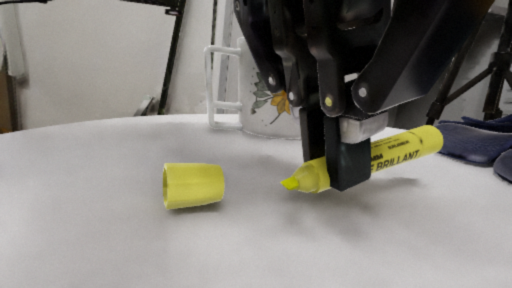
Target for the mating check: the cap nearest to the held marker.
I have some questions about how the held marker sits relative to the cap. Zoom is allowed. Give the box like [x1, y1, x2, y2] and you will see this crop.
[180, 110, 340, 270]
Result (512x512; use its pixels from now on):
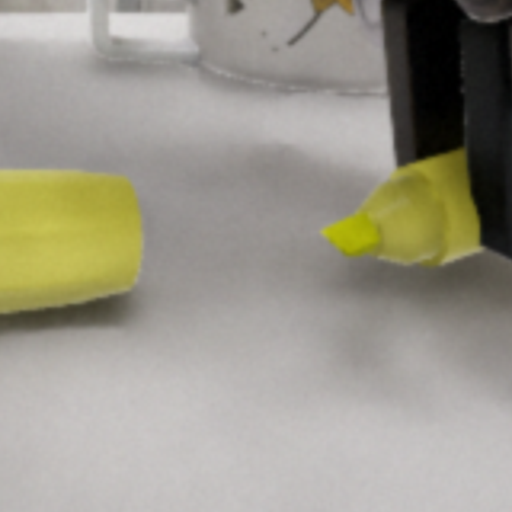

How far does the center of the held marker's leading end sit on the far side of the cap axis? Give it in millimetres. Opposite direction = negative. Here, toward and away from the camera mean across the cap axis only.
-6

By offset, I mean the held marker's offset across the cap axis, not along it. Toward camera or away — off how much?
6 mm toward the camera.

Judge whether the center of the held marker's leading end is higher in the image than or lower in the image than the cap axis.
Lower

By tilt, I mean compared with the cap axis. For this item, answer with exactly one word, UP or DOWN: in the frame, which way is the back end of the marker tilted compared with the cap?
UP

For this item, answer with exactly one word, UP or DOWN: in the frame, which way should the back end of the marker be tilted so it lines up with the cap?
DOWN

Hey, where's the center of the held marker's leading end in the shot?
[327, 241]

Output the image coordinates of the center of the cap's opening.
[124, 232]

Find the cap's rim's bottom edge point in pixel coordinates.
[127, 285]

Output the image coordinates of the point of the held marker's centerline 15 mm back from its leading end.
[409, 215]

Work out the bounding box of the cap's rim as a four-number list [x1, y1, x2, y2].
[109, 180, 141, 285]

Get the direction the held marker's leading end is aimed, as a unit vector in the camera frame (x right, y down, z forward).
[-0.88, 0.21, -0.42]

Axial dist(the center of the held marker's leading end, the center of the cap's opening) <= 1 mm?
No

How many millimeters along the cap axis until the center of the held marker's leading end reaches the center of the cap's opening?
29 mm

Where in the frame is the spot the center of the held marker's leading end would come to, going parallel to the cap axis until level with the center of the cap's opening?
[138, 255]

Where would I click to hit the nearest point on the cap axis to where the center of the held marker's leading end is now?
[307, 221]
